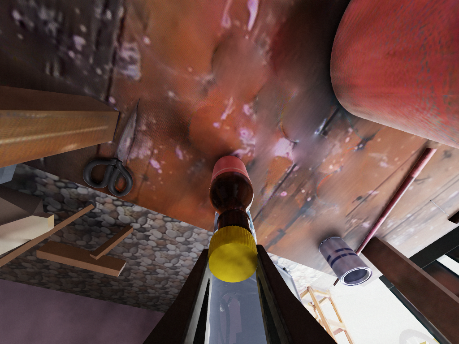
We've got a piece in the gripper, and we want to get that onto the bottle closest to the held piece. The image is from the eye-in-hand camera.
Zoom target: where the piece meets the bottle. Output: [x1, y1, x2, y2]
[190, 200, 290, 300]
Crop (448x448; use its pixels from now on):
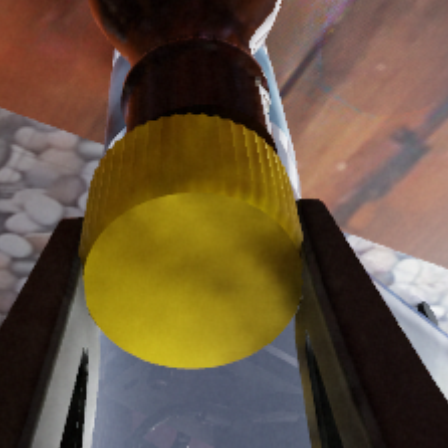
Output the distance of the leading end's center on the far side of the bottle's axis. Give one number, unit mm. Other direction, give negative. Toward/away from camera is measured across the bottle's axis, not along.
0.5
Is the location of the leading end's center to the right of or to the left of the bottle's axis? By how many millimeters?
Left, 2.1 mm
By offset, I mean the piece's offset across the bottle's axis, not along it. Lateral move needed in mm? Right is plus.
2.1 mm
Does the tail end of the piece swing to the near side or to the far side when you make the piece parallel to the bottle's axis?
Far side
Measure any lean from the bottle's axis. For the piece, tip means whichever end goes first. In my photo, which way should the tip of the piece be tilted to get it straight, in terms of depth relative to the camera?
Toward the camera
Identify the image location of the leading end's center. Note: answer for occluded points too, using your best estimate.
[190, 201]
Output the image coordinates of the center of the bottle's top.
[200, 164]
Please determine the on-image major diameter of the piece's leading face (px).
204 px
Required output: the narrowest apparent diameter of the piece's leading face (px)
168 px
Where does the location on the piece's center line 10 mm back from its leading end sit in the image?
[192, 258]
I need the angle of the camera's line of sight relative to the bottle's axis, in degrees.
49°
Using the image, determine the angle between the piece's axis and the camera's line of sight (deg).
43°
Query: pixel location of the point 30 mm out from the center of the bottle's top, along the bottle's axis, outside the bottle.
[218, 379]
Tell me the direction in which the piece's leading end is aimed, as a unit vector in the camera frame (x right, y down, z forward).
[-0.01, -0.25, 0.97]
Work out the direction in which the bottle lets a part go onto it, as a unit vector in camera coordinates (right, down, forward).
[-0.03, -0.40, 0.92]
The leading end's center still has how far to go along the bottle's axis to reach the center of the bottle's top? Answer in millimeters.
6.2 mm
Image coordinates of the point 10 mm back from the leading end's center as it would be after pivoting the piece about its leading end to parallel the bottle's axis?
[193, 266]
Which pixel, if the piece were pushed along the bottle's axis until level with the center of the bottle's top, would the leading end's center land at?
[188, 167]
